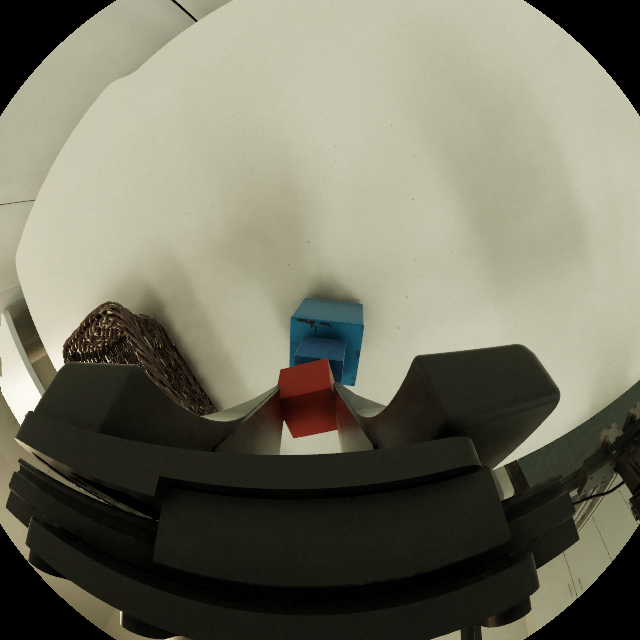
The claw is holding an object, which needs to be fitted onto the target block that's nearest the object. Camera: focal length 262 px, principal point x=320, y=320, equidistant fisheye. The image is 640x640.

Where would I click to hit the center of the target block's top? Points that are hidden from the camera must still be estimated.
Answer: x=317, y=379
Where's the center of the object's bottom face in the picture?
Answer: x=310, y=383
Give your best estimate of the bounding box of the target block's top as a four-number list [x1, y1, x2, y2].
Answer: [293, 355, 343, 401]
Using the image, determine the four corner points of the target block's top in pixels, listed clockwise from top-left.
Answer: x=293, y=355, x=343, y=361, x=339, y=401, x=293, y=395
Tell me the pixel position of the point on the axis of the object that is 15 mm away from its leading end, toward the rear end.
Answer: x=310, y=399
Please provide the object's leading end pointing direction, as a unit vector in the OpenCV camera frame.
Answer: [-0.03, -0.36, 0.93]
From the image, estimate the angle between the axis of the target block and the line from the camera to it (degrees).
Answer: 35
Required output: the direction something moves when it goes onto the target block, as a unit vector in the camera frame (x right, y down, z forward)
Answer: [0.14, -0.35, 0.93]
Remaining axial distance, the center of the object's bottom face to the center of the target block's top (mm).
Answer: 5.0 mm
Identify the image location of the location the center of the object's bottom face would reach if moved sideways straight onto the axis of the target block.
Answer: x=316, y=383
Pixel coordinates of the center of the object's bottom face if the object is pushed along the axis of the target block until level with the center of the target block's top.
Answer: x=311, y=378
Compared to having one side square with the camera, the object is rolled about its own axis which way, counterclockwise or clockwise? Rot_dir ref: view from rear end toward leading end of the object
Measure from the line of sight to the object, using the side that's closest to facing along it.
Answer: Counterclockwise
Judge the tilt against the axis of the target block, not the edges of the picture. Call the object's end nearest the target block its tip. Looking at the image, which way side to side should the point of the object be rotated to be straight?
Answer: Right
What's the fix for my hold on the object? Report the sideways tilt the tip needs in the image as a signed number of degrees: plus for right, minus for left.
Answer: 10°
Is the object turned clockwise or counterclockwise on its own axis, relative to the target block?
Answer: Counterclockwise
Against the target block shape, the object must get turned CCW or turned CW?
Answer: CW
